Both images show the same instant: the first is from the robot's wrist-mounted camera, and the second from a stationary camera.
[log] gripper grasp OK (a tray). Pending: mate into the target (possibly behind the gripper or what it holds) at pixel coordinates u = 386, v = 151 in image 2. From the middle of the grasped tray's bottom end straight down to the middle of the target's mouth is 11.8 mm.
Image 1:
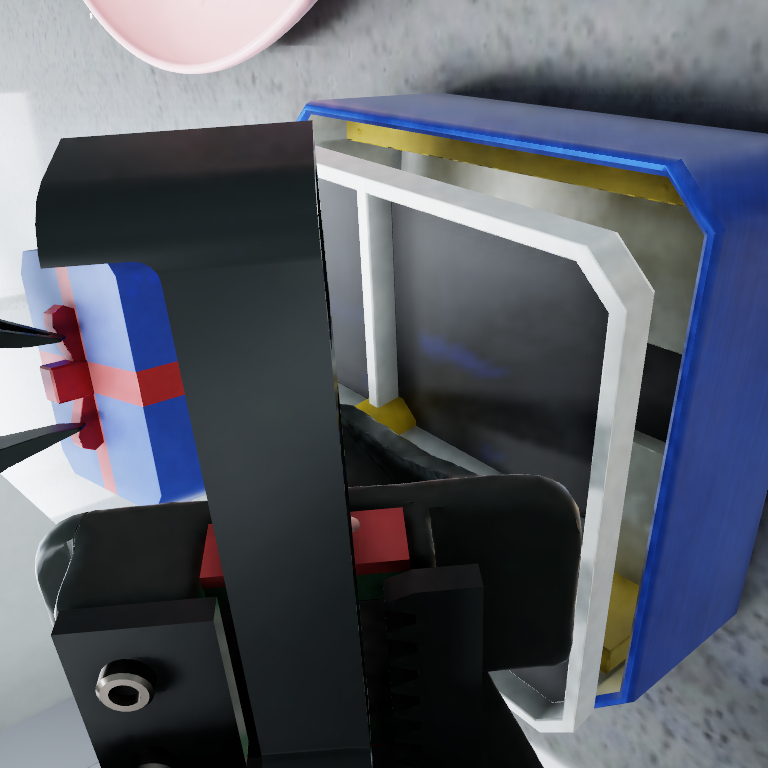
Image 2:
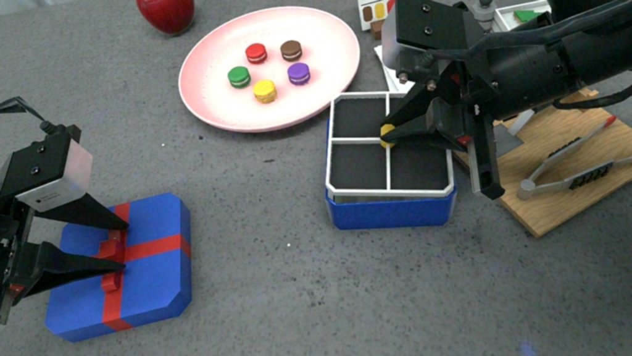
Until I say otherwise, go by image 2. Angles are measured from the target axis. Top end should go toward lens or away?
away
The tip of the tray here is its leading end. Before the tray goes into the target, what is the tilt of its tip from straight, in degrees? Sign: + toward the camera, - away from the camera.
-8°
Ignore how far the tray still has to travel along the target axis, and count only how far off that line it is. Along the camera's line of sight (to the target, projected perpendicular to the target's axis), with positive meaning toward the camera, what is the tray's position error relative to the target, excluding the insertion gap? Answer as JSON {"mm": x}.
{"mm": 1}
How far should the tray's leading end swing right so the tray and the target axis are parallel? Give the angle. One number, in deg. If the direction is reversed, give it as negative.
2
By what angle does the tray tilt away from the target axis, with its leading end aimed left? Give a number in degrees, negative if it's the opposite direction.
2
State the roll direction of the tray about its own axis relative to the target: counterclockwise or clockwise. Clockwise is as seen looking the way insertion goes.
Clockwise
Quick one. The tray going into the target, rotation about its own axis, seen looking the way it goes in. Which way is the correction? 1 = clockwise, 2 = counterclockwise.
2
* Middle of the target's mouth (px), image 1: (437, 393)
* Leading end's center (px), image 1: (404, 413)
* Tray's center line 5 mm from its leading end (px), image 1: (388, 423)
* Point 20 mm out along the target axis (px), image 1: (371, 417)
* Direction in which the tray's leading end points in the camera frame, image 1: [0.72, -0.39, 0.57]
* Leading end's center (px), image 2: (387, 143)
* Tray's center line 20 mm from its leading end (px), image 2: (388, 132)
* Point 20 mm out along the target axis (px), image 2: (385, 137)
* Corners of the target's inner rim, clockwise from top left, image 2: (328, 113), (438, 104), (456, 197), (326, 204)
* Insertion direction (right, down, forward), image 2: [0.15, 0.58, 0.80]
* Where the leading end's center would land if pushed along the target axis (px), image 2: (387, 151)
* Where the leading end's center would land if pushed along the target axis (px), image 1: (442, 398)
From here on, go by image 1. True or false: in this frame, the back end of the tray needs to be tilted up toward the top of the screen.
True
